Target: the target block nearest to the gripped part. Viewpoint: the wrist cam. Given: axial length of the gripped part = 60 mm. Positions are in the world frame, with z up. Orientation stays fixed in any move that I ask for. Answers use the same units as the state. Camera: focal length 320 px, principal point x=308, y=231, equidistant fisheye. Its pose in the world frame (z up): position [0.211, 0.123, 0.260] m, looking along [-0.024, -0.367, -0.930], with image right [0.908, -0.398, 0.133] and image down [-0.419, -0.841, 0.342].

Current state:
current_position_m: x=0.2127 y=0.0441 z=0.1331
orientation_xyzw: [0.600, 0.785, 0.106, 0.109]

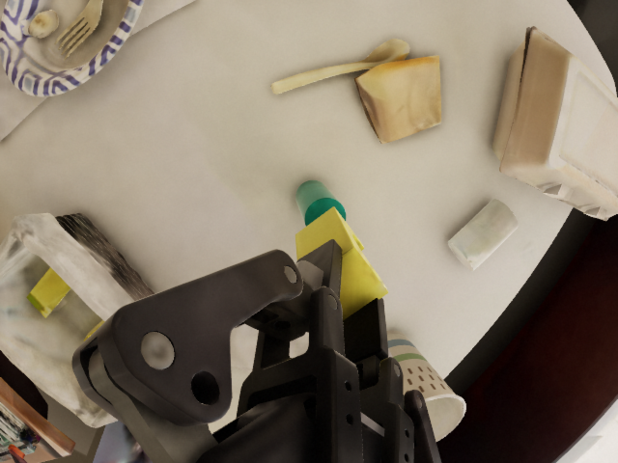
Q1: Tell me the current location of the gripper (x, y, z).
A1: x=0.2127 y=0.0441 z=0.1331
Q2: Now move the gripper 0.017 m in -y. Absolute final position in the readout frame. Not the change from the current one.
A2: x=0.2127 y=0.0271 z=0.1331
